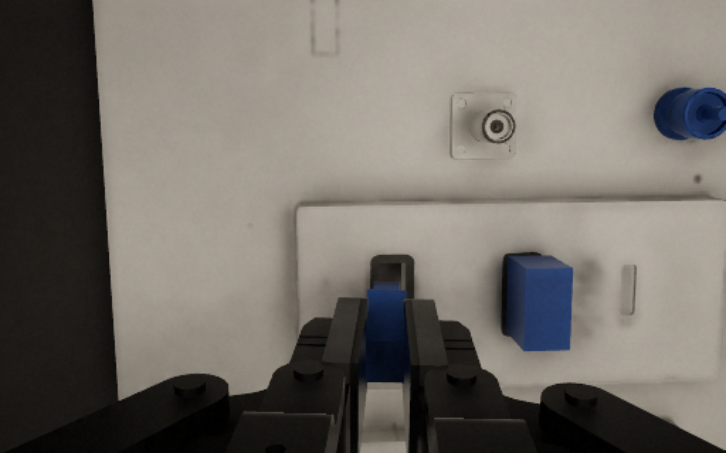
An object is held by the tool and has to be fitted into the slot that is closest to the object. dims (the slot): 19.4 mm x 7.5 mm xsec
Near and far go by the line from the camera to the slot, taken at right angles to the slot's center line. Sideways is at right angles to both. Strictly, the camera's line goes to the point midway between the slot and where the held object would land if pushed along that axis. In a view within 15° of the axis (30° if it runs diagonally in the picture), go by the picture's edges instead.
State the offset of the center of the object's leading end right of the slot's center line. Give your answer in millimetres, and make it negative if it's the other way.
-3
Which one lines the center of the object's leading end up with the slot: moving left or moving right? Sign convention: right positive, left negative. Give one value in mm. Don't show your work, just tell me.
3
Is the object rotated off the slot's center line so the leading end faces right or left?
Right
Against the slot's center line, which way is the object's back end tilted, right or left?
Left
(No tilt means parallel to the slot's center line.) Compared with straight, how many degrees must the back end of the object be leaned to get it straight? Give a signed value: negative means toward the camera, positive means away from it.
-3.4°
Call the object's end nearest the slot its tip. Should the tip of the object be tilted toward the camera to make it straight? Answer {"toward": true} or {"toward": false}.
{"toward": false}
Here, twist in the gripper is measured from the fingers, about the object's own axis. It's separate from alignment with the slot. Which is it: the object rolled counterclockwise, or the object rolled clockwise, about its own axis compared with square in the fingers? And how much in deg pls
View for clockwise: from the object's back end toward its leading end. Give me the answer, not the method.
0.0°
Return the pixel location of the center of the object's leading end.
(385, 315)
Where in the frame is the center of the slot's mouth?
(392, 298)
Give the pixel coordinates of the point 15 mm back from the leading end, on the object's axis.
(385, 339)
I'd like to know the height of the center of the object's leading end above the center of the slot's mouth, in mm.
10
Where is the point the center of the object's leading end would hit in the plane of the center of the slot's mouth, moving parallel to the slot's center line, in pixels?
(382, 305)
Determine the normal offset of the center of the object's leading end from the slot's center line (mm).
3
